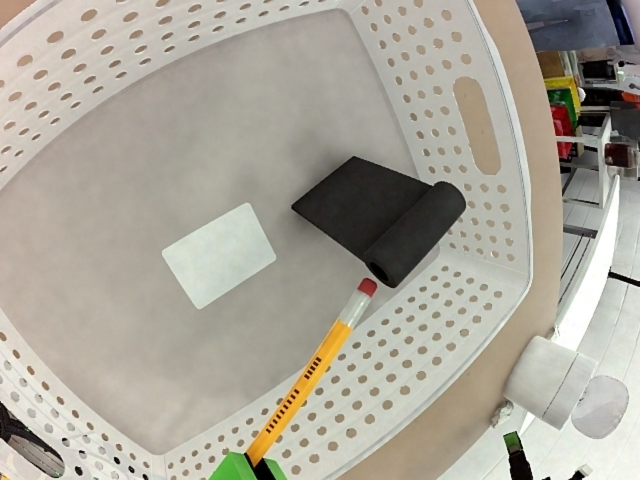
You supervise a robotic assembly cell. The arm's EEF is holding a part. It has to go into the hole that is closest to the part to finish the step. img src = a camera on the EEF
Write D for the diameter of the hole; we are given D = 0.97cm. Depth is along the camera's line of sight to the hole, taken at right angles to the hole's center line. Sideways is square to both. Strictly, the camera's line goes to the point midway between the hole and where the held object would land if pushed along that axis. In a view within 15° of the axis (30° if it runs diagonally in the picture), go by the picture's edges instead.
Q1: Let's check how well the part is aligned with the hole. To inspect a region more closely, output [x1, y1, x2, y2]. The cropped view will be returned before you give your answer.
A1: [280, 220, 400, 340]
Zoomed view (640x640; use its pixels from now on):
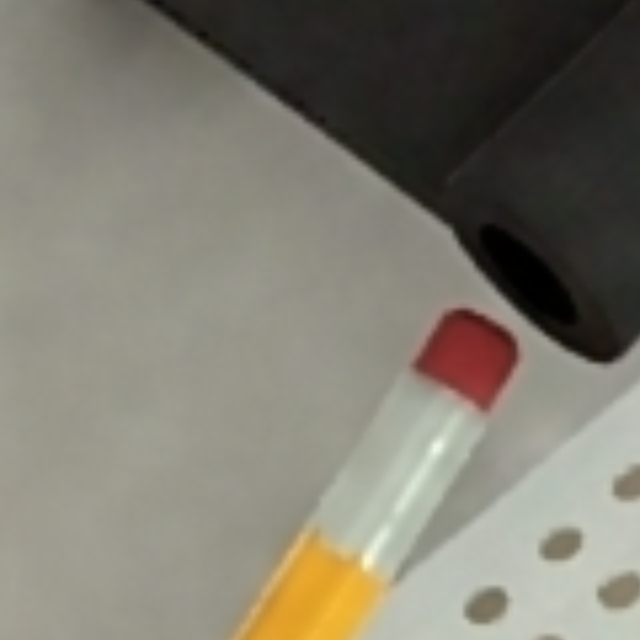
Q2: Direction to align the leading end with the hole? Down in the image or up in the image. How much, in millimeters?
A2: 0.6 mm up
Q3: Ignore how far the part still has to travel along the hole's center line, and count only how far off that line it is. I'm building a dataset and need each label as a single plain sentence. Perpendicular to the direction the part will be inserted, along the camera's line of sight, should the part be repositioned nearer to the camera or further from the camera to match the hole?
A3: It should be repositioned nearer to the camera.
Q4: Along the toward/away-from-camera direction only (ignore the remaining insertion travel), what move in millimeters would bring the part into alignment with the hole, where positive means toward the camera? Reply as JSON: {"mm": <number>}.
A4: {"mm": 4.9}
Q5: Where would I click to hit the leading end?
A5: (488, 325)
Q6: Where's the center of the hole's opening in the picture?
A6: (528, 275)
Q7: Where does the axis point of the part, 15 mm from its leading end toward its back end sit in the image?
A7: (381, 499)
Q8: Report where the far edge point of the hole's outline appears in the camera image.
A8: (514, 289)
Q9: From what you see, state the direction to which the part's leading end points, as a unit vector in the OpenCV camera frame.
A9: [0.54, -0.82, 0.21]
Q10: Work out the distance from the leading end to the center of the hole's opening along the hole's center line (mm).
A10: 3.3
